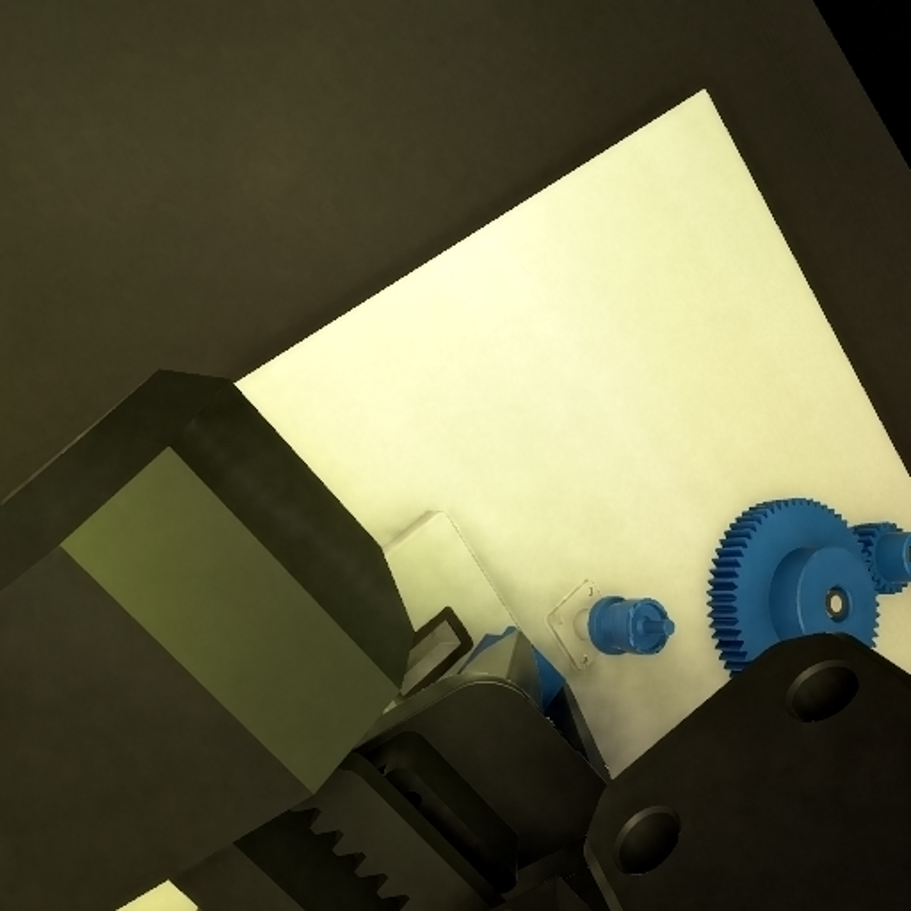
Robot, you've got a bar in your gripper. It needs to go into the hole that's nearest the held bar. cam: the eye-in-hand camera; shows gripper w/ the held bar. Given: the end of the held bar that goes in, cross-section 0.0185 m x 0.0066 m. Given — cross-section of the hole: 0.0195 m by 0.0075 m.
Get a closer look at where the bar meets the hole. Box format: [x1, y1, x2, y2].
[310, 600, 510, 800]
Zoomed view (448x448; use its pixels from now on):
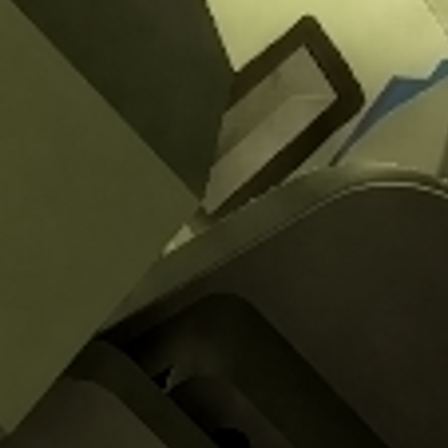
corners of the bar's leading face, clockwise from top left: (393, 75), (434, 118), (329, 266), (285, 223)
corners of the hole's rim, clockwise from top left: (171, 159), (305, 41), (342, 98), (211, 218)
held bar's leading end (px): (361, 169)
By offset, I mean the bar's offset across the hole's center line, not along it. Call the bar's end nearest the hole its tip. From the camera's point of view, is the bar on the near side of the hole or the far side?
The far side.
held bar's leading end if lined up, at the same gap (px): (321, 134)
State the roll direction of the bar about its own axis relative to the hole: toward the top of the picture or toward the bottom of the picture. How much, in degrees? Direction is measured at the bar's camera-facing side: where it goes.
11.5° down
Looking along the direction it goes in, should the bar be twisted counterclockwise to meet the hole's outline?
No.
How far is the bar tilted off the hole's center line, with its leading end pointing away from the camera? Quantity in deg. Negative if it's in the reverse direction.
-0.2
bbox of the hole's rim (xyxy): [171, 41, 342, 218]
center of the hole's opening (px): (259, 128)
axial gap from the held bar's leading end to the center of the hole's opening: 13.0 mm
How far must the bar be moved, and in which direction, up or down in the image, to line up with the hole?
2.9 mm up
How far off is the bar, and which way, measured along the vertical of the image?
2.9 mm toward the bottom
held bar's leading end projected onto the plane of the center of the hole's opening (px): (297, 161)
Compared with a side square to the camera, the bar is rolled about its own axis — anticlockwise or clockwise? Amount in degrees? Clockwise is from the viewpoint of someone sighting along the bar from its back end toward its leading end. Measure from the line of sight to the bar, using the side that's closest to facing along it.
33.2° clockwise
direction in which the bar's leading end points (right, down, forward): [-0.50, 0.12, 0.86]
